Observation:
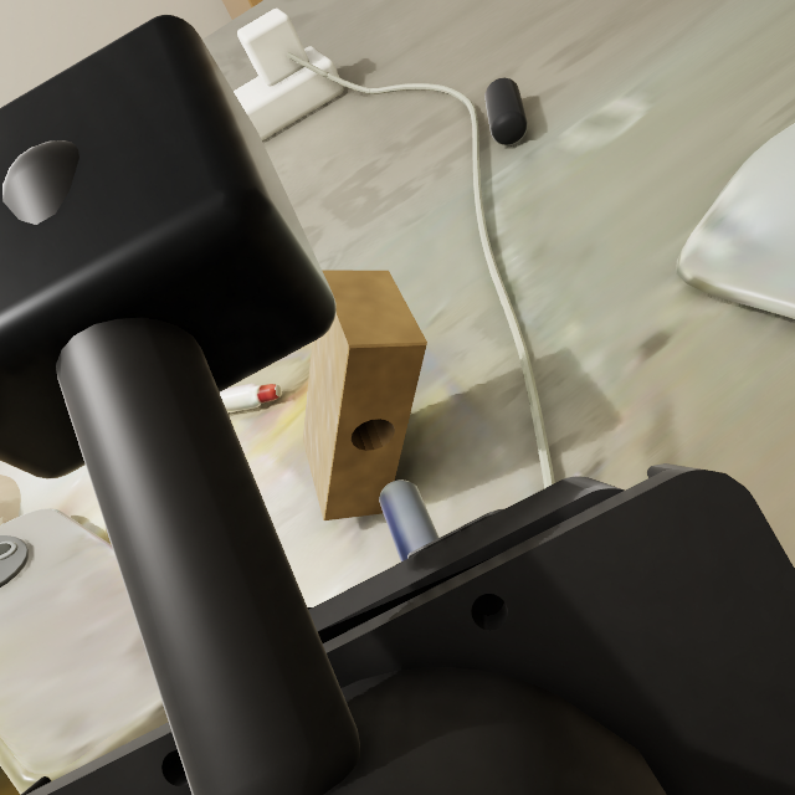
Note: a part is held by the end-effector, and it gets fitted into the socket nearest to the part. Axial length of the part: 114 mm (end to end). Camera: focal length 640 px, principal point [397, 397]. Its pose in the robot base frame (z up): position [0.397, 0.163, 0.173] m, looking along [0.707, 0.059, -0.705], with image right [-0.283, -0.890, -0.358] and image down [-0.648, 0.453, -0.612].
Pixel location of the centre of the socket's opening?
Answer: [373, 435]
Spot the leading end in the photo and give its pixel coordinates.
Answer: [396, 489]
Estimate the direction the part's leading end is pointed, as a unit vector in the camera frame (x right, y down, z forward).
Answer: [-0.30, -0.64, 0.71]
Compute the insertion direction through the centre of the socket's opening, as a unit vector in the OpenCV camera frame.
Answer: [-0.28, -0.65, 0.71]
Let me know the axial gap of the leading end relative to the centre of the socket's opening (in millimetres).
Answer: 23.8
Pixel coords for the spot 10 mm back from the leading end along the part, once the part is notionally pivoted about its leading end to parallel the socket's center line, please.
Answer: [405, 514]
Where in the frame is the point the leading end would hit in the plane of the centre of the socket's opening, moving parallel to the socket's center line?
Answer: [377, 438]
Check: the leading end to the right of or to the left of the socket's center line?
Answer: Right
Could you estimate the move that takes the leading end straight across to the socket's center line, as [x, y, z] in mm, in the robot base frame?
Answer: [0.0, 0.5, 2.3]
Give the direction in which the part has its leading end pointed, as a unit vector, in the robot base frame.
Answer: [1.00, 0.02, 0.00]
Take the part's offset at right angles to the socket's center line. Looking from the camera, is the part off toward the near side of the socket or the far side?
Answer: Far side
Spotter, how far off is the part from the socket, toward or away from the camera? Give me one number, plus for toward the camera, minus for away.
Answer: -2.2 mm
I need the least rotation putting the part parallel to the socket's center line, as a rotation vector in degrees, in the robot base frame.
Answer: [0, 0, -1]
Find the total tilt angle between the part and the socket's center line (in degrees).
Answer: 1
